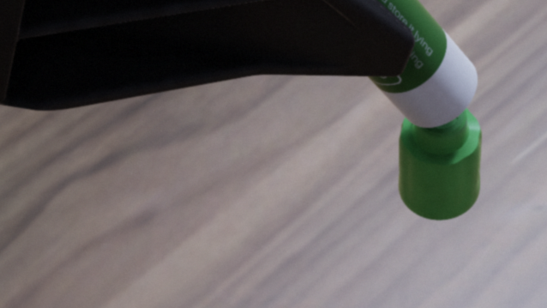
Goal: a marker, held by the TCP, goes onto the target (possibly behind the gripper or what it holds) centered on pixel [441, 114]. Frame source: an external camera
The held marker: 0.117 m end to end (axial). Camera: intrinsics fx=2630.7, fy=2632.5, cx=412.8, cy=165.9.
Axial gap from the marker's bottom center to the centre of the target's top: 7.7 mm
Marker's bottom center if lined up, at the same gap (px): (441, 92)
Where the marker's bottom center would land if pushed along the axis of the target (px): (440, 114)
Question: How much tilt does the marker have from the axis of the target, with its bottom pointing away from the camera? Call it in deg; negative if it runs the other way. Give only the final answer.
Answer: 0
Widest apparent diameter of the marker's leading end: 85 px
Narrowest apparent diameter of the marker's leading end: 61 px
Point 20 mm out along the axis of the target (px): (442, 56)
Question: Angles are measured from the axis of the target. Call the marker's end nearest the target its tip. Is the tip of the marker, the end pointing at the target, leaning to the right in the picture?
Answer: Yes
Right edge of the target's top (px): (467, 114)
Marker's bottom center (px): (440, 92)
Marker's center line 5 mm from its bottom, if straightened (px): (441, 78)
